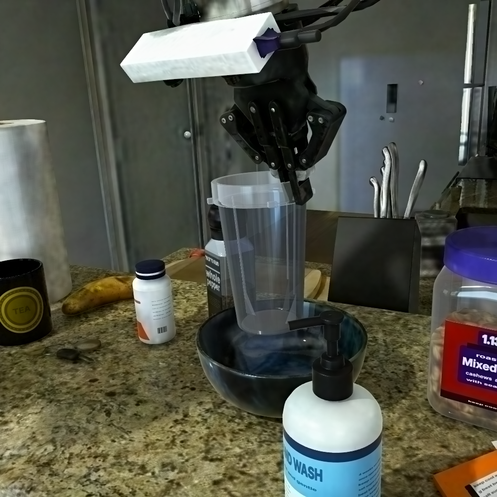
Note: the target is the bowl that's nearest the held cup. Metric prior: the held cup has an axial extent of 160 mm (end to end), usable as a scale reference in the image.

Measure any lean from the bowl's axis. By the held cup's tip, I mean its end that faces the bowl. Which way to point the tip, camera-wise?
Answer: Away from the camera.
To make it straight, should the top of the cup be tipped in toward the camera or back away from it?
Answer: It should be tipped 2 degrees in toward the camera.
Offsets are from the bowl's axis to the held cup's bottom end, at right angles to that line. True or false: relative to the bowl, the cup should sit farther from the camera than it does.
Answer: False
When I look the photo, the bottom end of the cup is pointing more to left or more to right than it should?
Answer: right
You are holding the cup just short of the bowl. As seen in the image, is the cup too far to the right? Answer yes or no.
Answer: No
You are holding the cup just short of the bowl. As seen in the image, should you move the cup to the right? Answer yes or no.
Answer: Yes
